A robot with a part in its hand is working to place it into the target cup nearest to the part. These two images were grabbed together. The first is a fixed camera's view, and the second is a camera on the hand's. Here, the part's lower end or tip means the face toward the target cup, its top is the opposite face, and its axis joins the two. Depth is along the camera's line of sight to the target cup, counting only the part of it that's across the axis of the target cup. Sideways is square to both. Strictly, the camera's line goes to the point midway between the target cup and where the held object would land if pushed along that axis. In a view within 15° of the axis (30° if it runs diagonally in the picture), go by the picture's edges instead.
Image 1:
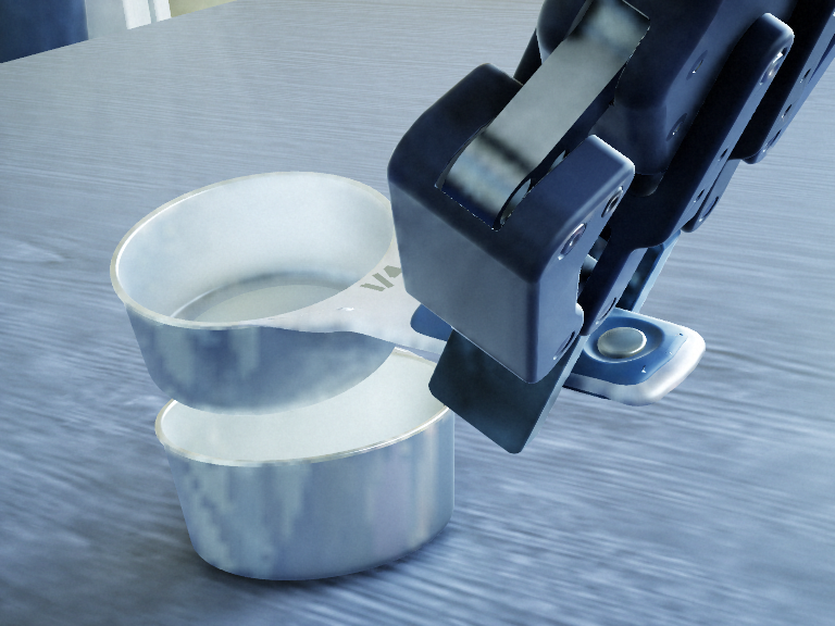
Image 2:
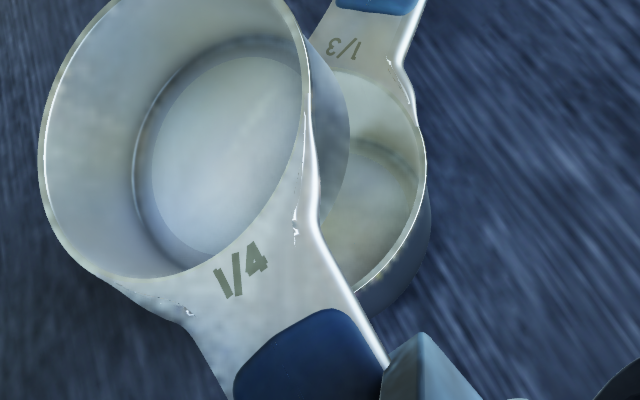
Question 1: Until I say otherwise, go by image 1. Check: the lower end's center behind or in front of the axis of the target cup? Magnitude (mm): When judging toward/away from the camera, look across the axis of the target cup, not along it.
In front, 2.1 mm
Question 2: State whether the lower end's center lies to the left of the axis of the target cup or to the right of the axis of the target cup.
Left
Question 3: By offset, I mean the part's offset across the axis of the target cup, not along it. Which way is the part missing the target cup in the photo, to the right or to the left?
It's missing it to the left.
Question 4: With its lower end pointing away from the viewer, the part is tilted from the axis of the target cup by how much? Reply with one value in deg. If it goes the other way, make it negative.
14
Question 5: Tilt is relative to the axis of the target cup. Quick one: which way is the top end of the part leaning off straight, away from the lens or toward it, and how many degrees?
Toward the lens, 14°
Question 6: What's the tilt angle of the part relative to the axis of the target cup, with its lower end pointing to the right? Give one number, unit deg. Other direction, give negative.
3
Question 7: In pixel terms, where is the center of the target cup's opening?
(306, 402)
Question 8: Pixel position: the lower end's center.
(274, 343)
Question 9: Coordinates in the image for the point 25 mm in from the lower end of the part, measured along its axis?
(254, 243)
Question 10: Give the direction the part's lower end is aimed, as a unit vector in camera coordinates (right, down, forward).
[0.13, 0.83, 0.54]
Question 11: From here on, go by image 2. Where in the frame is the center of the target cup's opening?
(284, 180)
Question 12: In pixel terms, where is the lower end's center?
(234, 154)
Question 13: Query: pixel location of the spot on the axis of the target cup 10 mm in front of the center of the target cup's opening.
(267, 159)
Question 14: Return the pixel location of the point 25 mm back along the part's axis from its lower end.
(158, 117)
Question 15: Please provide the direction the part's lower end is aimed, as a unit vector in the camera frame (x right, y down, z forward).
[0.43, 0.20, 0.88]
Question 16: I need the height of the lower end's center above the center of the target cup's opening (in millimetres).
15.0 mm
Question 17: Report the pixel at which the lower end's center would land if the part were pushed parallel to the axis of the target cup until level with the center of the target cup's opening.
(263, 186)
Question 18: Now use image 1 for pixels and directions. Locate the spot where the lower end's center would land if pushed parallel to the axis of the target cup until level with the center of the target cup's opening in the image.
(284, 409)
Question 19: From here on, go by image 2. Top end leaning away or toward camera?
toward
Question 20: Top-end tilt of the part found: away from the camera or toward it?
The top end is tilted 6° toward the camera.
